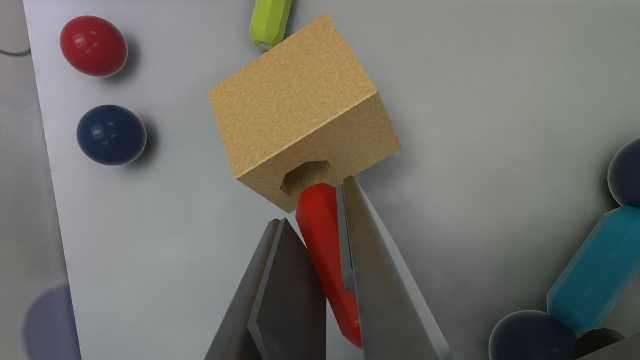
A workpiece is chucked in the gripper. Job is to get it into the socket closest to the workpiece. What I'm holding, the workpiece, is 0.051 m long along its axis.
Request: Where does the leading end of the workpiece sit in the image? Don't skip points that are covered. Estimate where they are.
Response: (314, 192)
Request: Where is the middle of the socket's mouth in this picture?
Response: (308, 179)
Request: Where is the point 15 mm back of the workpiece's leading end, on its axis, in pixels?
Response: (331, 230)
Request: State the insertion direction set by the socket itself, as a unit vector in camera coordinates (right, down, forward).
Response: [-0.36, -0.78, 0.52]
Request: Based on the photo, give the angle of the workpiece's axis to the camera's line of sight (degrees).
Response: 64
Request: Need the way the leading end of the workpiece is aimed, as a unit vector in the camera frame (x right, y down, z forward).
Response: [-0.37, -0.80, 0.46]
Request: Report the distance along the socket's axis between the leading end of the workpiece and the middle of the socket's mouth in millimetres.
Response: 3.3 mm
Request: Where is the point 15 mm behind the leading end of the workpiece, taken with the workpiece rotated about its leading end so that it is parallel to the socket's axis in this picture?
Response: (331, 230)
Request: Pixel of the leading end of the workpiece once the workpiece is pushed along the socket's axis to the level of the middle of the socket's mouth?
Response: (310, 184)
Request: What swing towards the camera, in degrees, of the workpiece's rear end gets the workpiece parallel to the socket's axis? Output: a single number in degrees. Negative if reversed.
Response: 4
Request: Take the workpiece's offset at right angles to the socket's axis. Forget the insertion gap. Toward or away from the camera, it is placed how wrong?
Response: Too far away from the camera
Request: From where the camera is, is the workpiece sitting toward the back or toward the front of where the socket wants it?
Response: back
